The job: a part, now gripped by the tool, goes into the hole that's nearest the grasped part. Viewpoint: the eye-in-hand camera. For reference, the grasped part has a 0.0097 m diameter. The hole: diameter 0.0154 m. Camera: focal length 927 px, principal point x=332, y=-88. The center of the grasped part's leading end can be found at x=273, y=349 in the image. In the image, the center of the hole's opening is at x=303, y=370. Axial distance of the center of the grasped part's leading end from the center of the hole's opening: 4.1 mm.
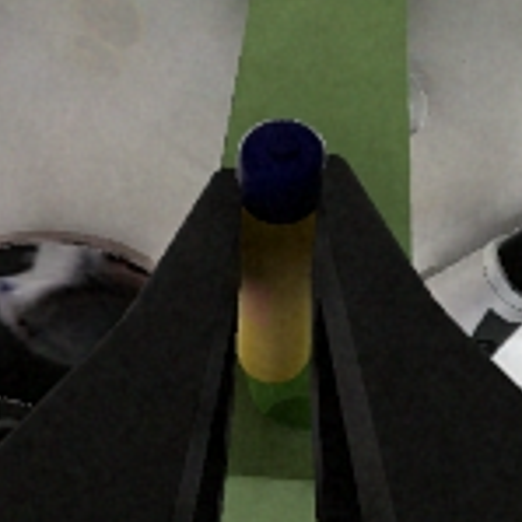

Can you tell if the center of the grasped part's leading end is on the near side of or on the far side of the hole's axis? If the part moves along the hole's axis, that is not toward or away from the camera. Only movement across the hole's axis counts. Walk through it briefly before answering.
Leading end at x=273, y=349, hole at x=303, y=370
Gap along the axis ≈ 4.1 mm
Pushed straight in, it lands at x=273, y=364
Its miss has a component of 6.0 px to the far side
Scale that way ≈ 7.3 px/mm
Offset = 6.0 / 7.3 = 0.8 mm
So: Far side

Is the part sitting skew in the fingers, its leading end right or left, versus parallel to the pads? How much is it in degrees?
0°

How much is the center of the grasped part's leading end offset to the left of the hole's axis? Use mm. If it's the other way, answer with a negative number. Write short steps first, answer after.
Leading end at x=273, y=349, hole at x=303, y=370
Gap along the axis ≈ 4.1 mm
Pushed straight in, it lands at x=273, y=364
Its miss has a component of 30.2 px left
Scale that way ≈ 7.28 px/mm
Offset = 30.2 / 7.28 = 4.1 mm
So: 4.1

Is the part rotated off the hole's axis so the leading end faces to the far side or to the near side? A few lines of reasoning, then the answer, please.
Leading end at x=273, y=349
30 mm back along its center line: x=279, y=210
If it were straight, that would be at x=273, y=220
The difference has a component of 10.7 px to the far side
At about 7.57 px/mm, that's 10.7 / 7.57 = 1.4 mm
Its tail end leans asin(1.4 / 30) = 3° that way, so its leading end points to the near side
So: Near side
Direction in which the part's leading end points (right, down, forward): [-0.06, 0.81, 0.58]
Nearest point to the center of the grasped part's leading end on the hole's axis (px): x=304, y=355
